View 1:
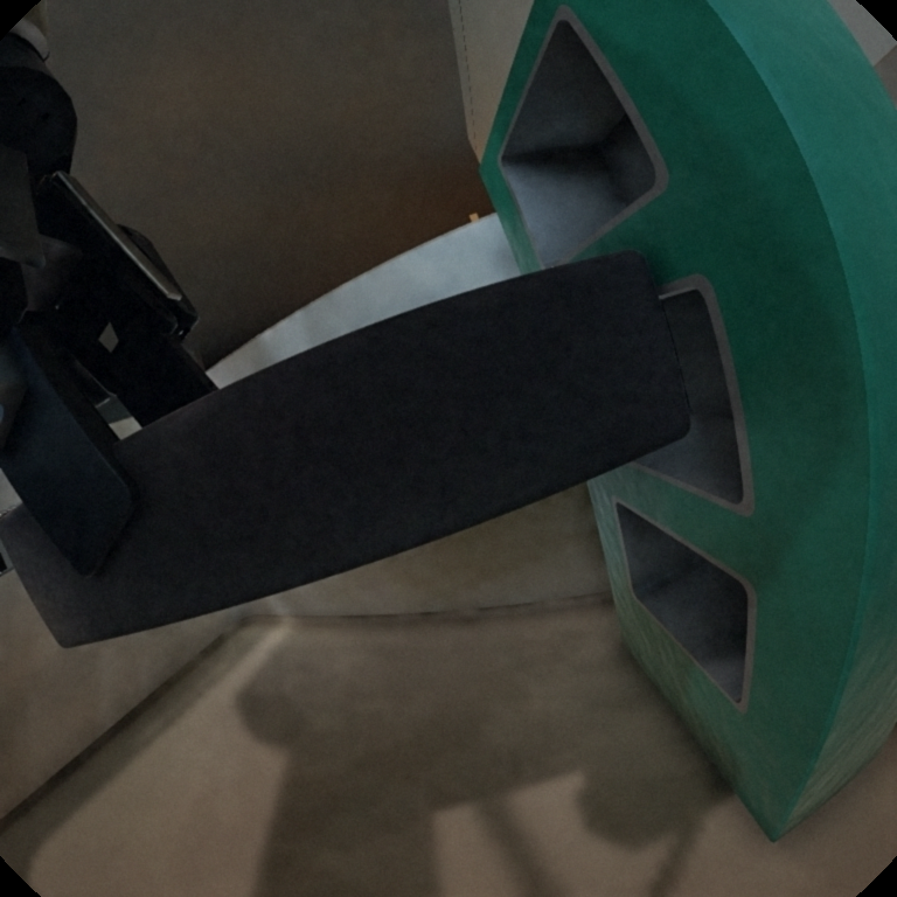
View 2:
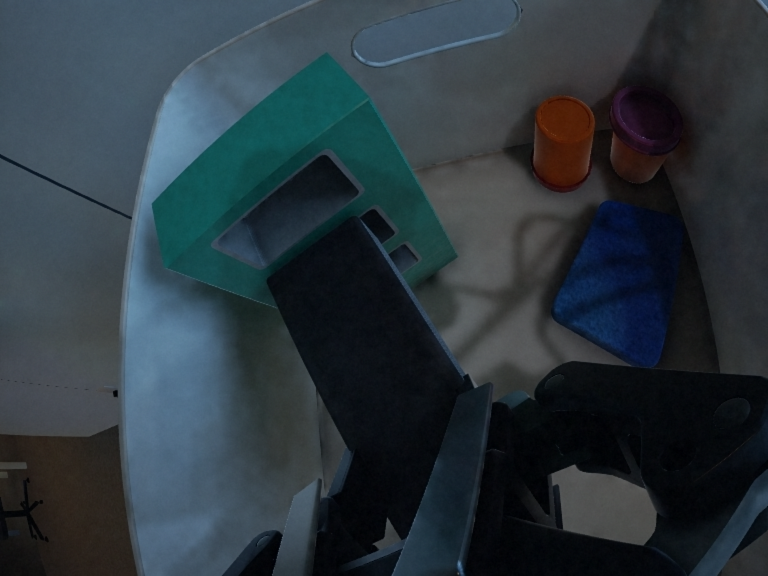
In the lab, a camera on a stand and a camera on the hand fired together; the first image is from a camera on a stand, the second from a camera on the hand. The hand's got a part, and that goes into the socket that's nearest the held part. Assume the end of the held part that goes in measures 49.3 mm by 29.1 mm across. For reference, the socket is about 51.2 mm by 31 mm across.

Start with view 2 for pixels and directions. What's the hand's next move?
Twist the part 2 degrees counterclockwise, as seen from its rear end. Shift the part 8.6 mm right and 7.7 mm away from the camera. Then slide it straight in.
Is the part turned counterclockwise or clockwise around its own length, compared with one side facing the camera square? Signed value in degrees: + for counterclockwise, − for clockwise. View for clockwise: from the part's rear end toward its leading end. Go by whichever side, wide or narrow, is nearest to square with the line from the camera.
13
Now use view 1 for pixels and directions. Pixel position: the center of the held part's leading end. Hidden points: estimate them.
(605, 345)
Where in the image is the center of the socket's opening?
(637, 392)
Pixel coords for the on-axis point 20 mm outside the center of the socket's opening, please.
(539, 429)
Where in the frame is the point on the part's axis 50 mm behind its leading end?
(355, 435)
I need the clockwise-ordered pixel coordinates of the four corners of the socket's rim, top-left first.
(565, 326), (700, 283), (745, 508), (601, 448)
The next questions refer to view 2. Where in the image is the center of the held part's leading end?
(321, 256)
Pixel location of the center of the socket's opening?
(341, 253)
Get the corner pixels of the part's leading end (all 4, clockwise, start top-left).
(263, 278), (353, 211), (375, 236), (295, 293)
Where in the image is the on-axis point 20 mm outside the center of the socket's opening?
(360, 286)
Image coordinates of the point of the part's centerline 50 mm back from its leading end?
(374, 350)
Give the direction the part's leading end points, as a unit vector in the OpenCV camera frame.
[-0.49, -0.79, 0.38]
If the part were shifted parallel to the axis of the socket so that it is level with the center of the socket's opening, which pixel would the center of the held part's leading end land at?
(321, 254)
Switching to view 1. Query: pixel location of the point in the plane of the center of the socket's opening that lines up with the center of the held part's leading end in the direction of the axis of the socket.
(608, 344)
